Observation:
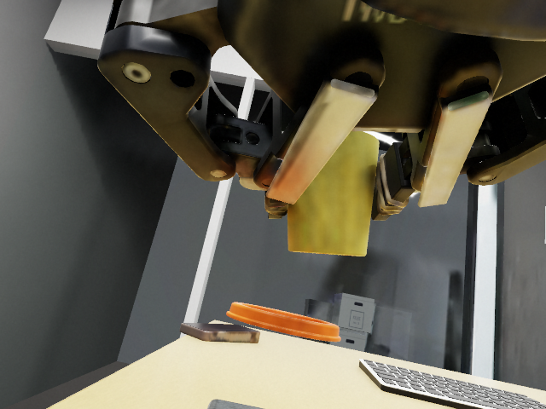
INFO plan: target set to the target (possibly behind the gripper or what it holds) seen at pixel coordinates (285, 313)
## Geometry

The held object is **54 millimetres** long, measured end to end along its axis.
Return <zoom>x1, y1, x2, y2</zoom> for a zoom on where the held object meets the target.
<zoom>190, 99, 500, 409</zoom>
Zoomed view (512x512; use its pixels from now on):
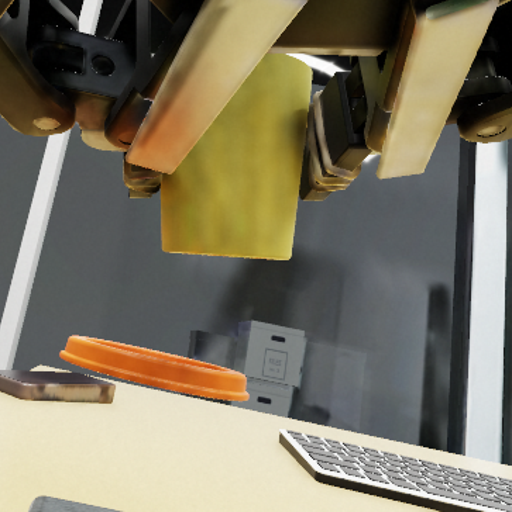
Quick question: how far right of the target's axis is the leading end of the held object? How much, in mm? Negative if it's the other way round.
+14
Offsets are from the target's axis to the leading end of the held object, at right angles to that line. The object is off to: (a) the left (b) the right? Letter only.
b
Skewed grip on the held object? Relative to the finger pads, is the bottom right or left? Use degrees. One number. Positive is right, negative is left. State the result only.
-3
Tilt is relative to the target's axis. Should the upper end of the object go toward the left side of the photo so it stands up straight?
No
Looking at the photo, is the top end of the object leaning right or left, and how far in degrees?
Left, 7°
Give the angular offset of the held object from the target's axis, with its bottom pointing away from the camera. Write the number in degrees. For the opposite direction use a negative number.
+7
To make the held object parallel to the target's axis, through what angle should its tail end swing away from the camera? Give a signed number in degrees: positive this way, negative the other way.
+7
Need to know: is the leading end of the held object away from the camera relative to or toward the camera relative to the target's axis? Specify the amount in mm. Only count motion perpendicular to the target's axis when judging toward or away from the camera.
Hard to tell from this view: probably between 13 mm toward and 14 mm away. A closer look or another angle would help.
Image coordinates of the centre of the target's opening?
(157, 355)
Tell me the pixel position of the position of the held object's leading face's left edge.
(161, 251)
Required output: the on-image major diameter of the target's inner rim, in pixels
143
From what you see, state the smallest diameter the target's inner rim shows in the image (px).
7
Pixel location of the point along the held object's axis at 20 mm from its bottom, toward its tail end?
(228, 186)
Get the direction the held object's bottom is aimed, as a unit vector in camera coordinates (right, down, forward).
[-0.07, 0.99, -0.14]
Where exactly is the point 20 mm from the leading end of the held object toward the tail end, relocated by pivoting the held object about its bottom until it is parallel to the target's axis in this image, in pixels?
(236, 189)
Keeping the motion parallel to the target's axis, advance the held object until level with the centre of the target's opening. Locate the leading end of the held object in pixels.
(207, 366)
